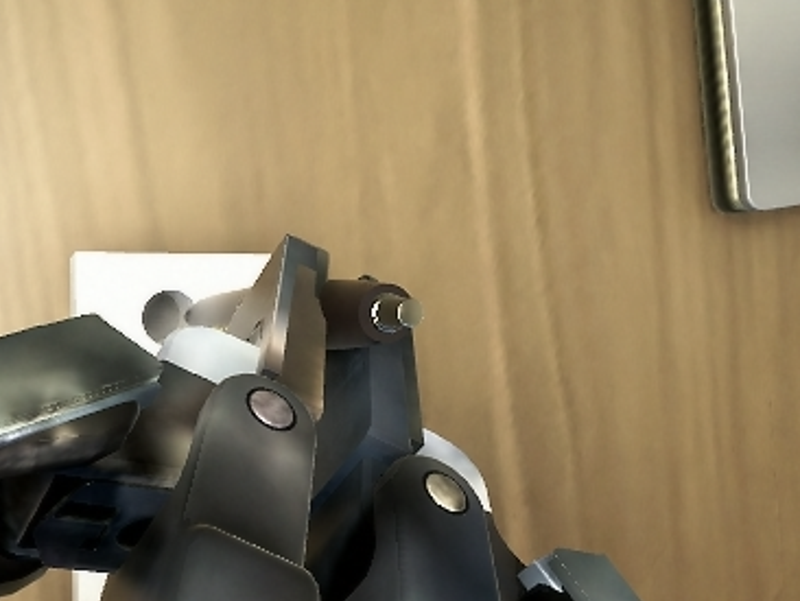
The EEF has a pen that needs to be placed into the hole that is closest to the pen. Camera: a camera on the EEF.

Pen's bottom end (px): (194, 316)
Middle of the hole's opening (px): (170, 318)
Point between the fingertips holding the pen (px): (309, 309)
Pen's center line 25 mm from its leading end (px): (213, 316)
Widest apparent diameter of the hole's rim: 57 px
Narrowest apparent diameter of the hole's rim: 56 px
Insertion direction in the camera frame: [-0.20, -0.07, 0.98]
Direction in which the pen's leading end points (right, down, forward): [-0.20, -0.04, 0.98]
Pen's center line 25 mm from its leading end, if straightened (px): (213, 319)
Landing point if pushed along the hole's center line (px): (193, 316)
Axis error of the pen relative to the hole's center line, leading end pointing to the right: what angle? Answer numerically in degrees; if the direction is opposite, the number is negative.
0
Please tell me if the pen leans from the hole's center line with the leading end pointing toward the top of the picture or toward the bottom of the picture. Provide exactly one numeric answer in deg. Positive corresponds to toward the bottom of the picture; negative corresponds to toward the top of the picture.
1
